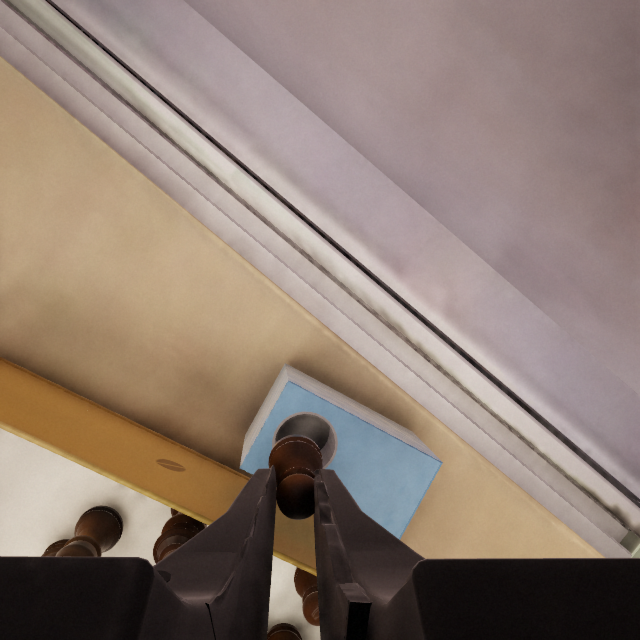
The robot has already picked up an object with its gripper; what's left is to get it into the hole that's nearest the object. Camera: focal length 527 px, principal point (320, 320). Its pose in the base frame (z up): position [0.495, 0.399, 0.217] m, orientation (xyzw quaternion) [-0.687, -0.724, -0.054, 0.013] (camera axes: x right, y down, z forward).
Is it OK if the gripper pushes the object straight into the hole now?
No. Swing the object's rear end 6.5 deg toward the camera, pivoting on its leading end. Shift the object 3.9 mm right and 1.9 mm away from the camera. Then push it straight in.
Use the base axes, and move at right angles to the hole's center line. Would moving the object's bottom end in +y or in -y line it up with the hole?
+y
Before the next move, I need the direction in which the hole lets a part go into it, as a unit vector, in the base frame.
[0.00, 0.00, -1.00]
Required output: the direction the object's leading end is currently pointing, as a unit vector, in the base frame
[-0.12, 0.00, -0.99]
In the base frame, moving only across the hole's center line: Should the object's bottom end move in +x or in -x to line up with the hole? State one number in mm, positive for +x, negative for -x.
0.9
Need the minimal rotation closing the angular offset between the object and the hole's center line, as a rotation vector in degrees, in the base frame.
[0, -7, 0]
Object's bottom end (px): (295, 457)
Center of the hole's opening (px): (305, 444)
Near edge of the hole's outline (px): (299, 414)
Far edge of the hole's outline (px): (310, 473)
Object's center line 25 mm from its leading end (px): (298, 499)
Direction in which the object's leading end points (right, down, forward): [-0.08, -0.18, 0.98]
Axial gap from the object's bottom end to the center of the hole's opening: 17.5 mm
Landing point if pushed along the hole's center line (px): (292, 440)
